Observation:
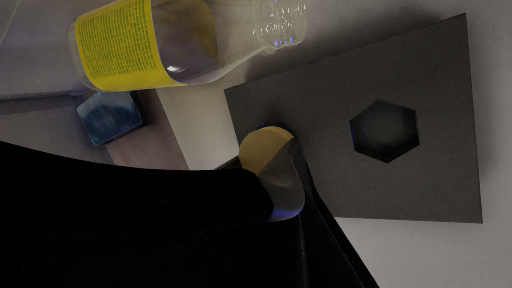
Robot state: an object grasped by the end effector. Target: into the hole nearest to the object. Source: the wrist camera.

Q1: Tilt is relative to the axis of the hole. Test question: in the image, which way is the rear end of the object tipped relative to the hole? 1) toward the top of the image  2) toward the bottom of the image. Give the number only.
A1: 1
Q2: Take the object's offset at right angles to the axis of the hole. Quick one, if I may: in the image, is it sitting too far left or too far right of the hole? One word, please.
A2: right
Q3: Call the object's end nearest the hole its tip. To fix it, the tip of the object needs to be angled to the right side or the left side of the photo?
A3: It needs to be angled to the right side.
